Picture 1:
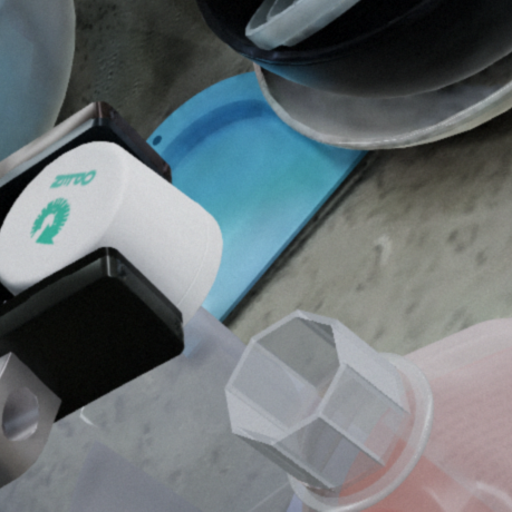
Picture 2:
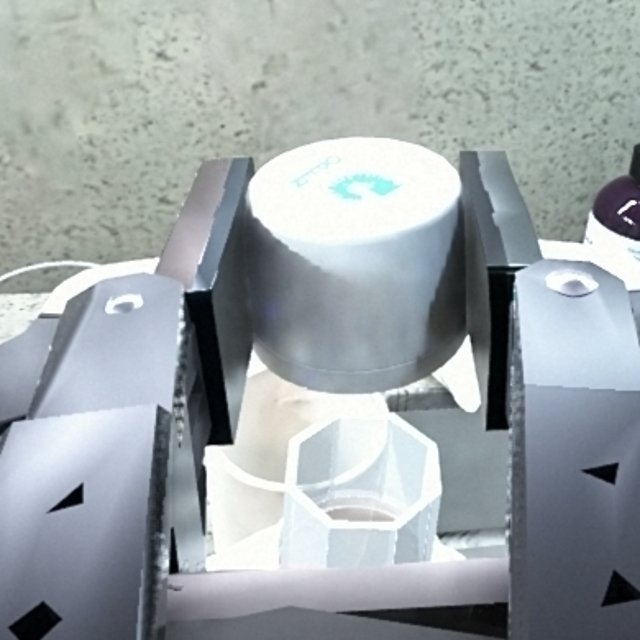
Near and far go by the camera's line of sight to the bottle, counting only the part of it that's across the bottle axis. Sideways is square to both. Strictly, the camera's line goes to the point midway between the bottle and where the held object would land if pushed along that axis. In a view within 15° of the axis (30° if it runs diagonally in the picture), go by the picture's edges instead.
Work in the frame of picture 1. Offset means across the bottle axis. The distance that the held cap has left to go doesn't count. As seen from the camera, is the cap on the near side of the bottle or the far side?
far
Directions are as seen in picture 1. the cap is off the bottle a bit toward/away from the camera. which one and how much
away, 5 mm
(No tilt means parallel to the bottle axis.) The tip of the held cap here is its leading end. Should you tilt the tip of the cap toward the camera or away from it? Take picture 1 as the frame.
away
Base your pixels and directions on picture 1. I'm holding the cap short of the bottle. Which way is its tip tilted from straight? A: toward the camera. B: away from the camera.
A
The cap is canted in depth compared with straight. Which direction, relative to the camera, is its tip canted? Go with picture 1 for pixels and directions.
Toward the camera
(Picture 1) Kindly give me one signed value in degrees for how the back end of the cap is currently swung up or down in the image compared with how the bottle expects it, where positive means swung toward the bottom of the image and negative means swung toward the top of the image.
-2°
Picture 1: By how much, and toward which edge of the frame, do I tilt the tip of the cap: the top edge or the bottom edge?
2° toward the top edge
